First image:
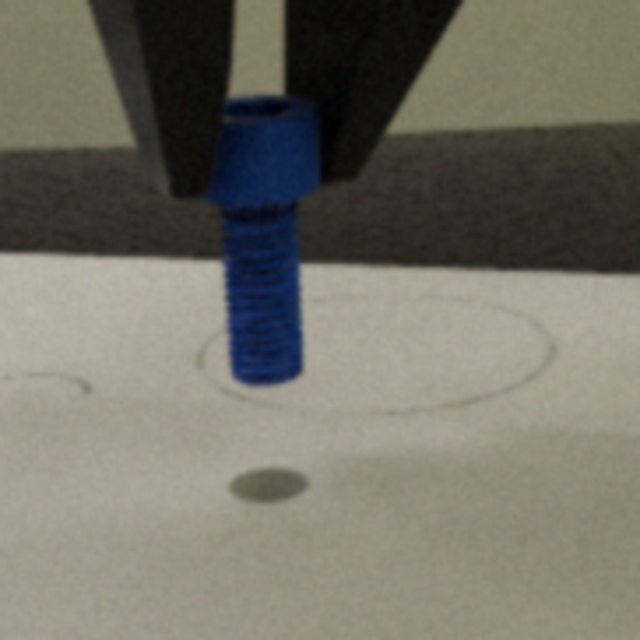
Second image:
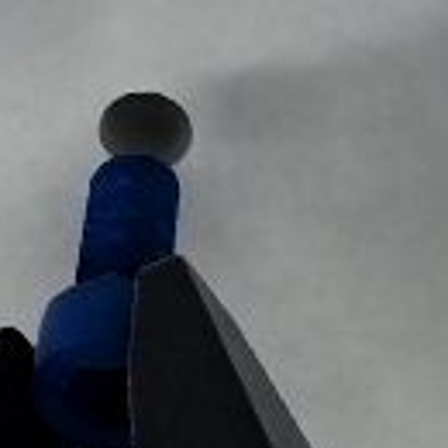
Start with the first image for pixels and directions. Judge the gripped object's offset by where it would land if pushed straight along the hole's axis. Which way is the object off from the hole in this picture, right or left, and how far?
Right, 1 mm
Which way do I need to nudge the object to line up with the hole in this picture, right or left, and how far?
Left, 1 mm
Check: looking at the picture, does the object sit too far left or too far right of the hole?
Too far right
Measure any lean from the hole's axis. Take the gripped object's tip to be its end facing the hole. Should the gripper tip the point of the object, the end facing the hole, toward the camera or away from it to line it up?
Toward the camera
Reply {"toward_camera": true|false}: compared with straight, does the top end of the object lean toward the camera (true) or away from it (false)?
{"toward_camera": true}
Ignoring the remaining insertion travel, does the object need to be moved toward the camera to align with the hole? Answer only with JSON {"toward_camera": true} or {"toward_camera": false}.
{"toward_camera": true}
